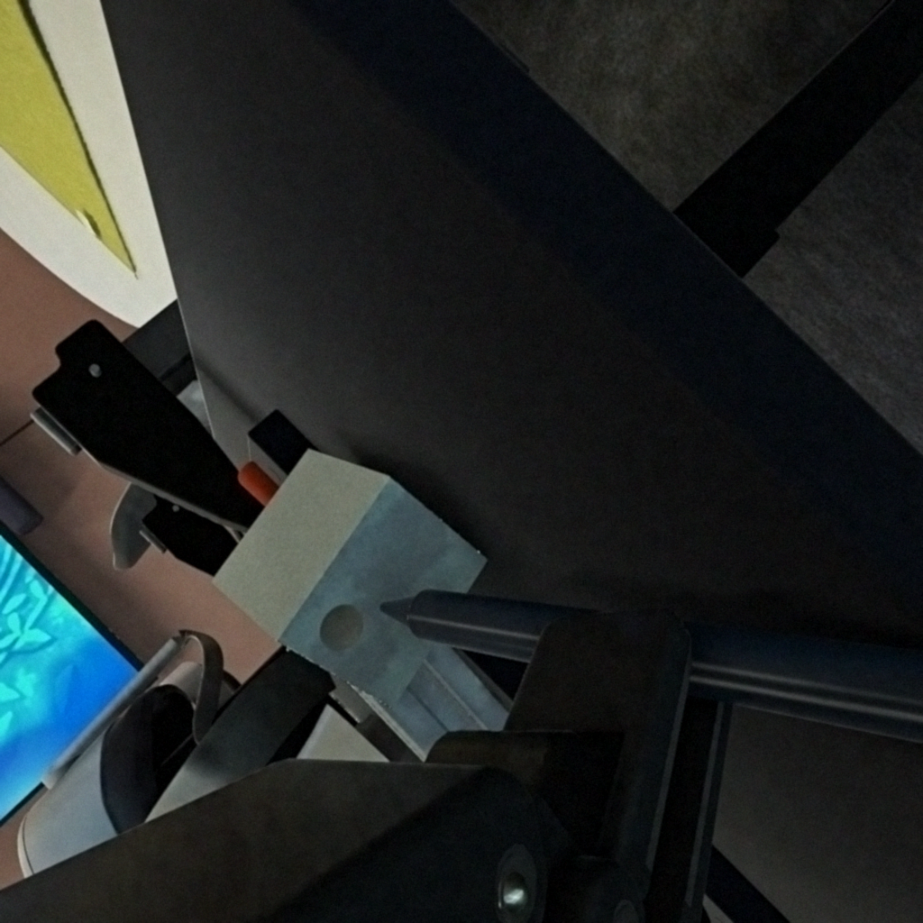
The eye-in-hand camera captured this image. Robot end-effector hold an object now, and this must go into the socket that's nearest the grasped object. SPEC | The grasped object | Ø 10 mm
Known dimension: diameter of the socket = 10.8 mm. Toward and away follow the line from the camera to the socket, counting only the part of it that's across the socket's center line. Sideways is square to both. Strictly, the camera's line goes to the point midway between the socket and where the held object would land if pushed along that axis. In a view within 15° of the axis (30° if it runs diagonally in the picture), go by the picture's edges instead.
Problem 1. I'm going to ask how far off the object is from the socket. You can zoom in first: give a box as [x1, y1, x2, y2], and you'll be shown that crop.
[270, 490, 500, 720]
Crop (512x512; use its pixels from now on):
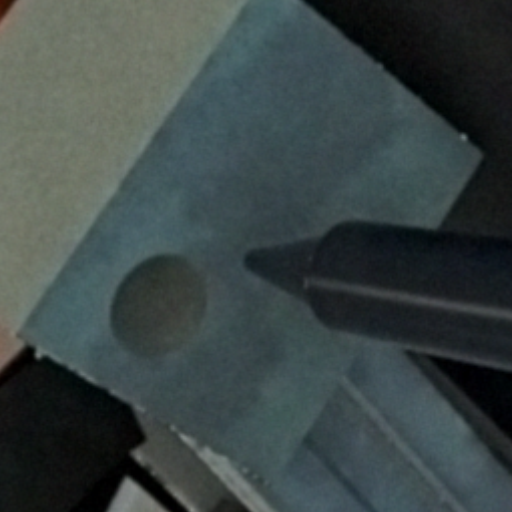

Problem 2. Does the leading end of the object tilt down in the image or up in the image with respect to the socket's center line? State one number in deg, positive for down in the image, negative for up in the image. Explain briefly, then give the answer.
Leading end at [249, 260]
20 mm back along its center line: [393, 283]
If it were straight, that would be at [367, 333]
The difference has a component of 56.0 px up in the image
At about 12.06 px/mm, that's 56.0 / 12.06 = 4.6 mm
Its rear end leans asin(4.6 / 20) = 13° that way, so its leading end points down in the image
=> 13
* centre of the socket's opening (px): [159, 306]
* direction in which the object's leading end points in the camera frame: [-0.69, 0.04, 0.73]
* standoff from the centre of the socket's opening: 14.7 mm
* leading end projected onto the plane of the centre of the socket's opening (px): [177, 214]
